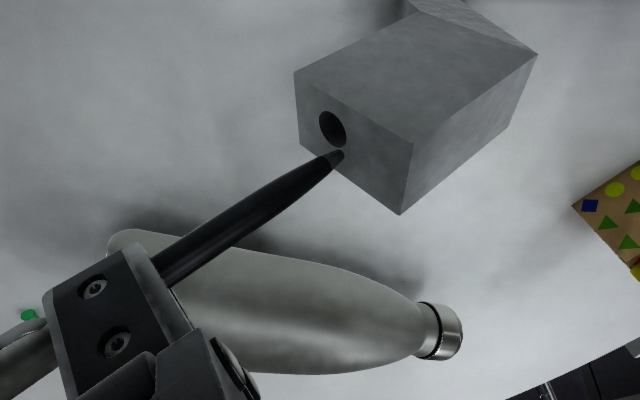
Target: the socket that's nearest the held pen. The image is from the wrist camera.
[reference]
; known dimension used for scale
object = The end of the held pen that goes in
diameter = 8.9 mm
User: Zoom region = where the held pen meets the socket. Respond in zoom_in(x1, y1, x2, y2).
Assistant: zoom_in(260, 60, 420, 220)
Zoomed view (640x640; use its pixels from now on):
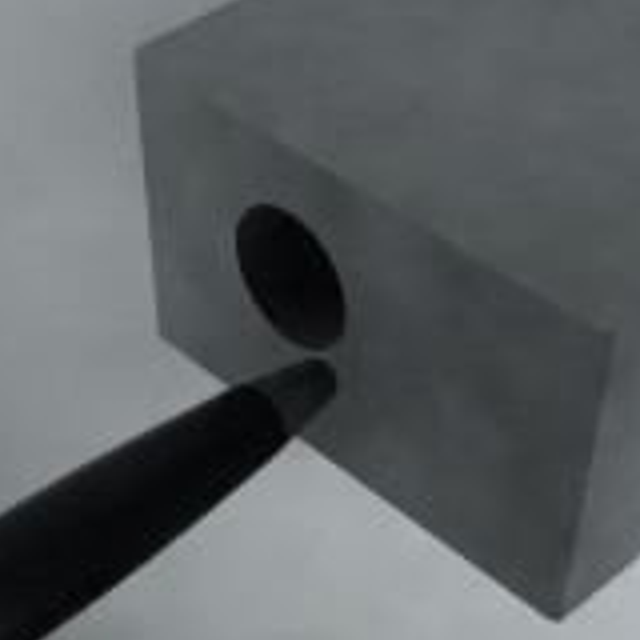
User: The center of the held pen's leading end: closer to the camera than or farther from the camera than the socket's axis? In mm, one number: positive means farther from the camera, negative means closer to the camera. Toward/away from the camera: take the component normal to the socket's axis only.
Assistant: -0.6
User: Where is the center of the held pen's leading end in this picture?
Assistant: (326, 374)
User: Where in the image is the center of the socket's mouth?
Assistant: (289, 279)
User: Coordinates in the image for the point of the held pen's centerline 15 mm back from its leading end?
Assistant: (176, 473)
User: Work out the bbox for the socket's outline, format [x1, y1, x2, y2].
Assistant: [235, 204, 345, 351]
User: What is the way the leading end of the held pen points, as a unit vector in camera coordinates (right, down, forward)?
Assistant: [0.74, -0.52, 0.42]
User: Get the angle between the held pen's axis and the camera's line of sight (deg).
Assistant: 59
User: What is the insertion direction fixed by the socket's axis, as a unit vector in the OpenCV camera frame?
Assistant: [0.74, -0.52, 0.43]
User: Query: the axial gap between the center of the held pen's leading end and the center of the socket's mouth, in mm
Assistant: 2.0
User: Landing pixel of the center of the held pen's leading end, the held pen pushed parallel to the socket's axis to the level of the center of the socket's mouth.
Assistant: (344, 362)
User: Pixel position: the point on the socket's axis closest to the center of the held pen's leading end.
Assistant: (270, 290)
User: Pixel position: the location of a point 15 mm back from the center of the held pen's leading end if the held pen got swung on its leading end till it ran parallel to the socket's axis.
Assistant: (176, 471)
